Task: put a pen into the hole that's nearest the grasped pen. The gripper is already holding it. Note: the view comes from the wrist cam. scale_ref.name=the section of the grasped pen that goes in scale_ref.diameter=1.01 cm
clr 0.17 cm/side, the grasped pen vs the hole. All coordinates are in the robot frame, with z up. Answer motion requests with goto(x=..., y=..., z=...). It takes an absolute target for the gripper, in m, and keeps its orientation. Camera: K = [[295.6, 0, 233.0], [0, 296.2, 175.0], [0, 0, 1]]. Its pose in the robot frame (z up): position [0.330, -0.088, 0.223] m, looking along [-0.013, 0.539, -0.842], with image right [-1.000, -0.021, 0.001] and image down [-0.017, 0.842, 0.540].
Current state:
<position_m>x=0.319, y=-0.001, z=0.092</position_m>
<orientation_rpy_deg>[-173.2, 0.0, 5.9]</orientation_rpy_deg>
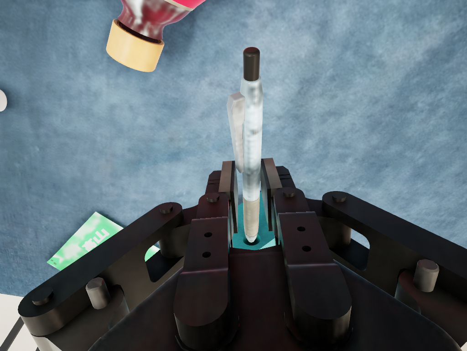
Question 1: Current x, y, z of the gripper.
x=0.319, y=-0.001, z=0.092
